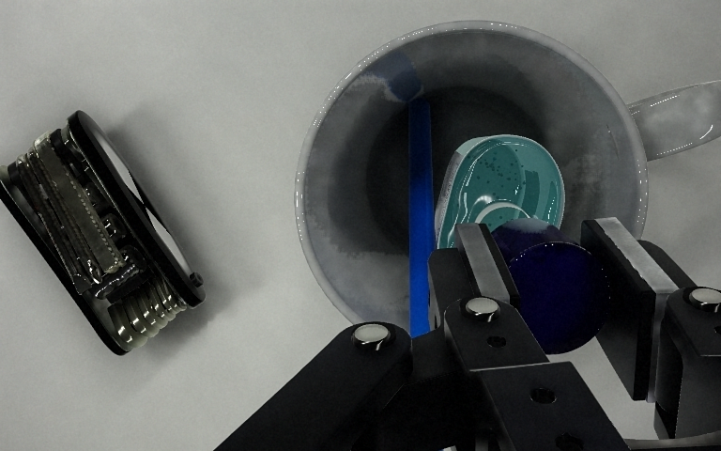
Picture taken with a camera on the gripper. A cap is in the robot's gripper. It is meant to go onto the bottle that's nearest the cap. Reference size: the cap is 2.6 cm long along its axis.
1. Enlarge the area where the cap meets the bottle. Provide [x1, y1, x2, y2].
[400, 110, 610, 320]
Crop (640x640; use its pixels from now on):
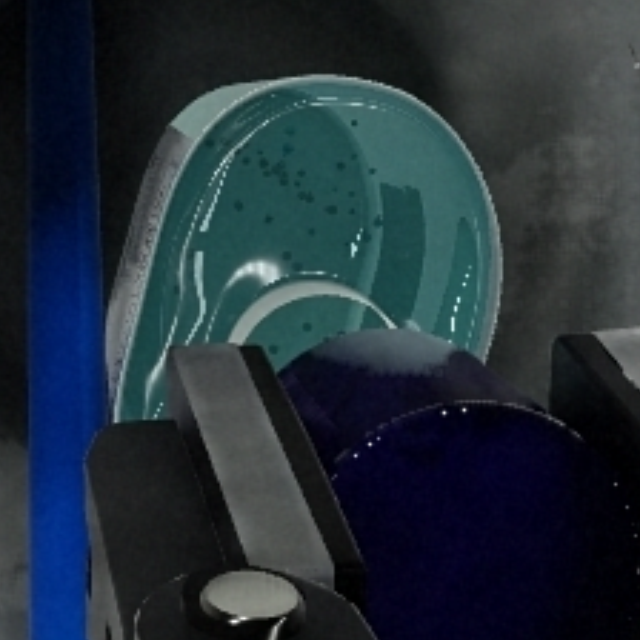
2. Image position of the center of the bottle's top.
(307, 370)
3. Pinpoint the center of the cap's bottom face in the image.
(379, 472)
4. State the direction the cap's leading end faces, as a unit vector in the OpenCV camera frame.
[0.00, -0.21, 0.98]
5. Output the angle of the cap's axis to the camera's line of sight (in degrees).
19.4°
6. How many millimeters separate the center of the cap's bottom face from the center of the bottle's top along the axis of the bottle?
Hard to tell from nearly end-on: roughly 13 to 34 mm. A look from the side would settle it.
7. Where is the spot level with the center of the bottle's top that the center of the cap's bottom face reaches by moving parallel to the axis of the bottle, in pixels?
(343, 422)
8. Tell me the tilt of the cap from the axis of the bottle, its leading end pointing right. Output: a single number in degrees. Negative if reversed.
-5.7
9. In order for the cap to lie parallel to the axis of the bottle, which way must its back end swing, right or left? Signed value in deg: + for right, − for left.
-5.7
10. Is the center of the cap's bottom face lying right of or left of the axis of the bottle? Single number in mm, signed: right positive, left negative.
3
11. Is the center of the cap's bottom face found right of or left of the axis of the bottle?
right
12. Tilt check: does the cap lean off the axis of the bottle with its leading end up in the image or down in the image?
up
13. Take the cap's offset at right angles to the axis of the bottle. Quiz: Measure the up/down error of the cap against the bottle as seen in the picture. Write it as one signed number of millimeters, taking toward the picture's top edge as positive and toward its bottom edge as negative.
-5 mm
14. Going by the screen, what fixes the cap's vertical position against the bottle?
Bring it higher
